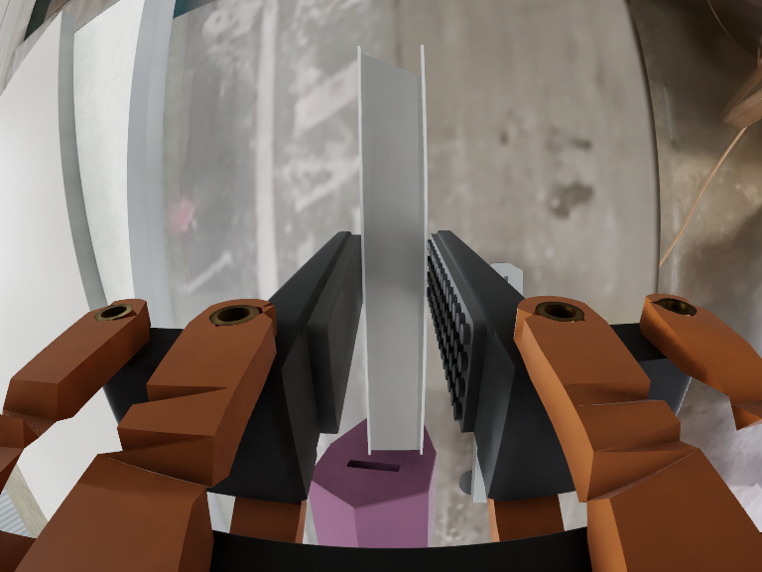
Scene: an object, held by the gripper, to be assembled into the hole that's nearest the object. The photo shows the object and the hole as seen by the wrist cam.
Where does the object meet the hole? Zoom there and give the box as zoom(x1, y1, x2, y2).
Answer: zoom(220, 220, 560, 560)
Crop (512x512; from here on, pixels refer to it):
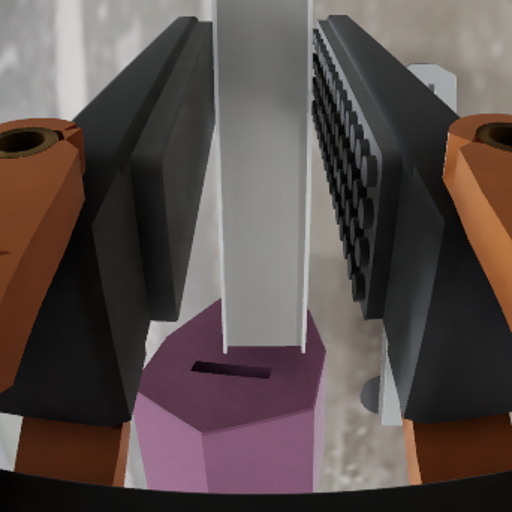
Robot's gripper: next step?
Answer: Swing the object's rear end 6° away from the viewer, pivoting on its leading end. Turn it 12° clockwise, as seen from its rear end. Shift the object 8.5 mm to the left and 6.3 mm away from the viewer. Then slide it straight in.
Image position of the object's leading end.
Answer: [264, 348]
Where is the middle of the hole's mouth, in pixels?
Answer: [231, 369]
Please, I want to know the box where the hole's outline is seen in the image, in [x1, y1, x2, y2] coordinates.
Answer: [190, 360, 272, 378]
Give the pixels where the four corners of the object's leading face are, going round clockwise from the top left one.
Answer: [224, 344], [304, 343], [305, 352], [223, 353]
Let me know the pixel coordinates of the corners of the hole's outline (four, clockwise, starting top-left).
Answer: [195, 360], [272, 368], [268, 378], [190, 371]
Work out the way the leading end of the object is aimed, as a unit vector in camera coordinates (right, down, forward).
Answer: [0.02, 0.97, 0.23]
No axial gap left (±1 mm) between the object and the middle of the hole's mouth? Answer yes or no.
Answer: No
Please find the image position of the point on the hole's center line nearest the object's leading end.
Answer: [229, 337]
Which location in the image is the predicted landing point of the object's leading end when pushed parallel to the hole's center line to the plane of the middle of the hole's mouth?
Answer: [265, 381]
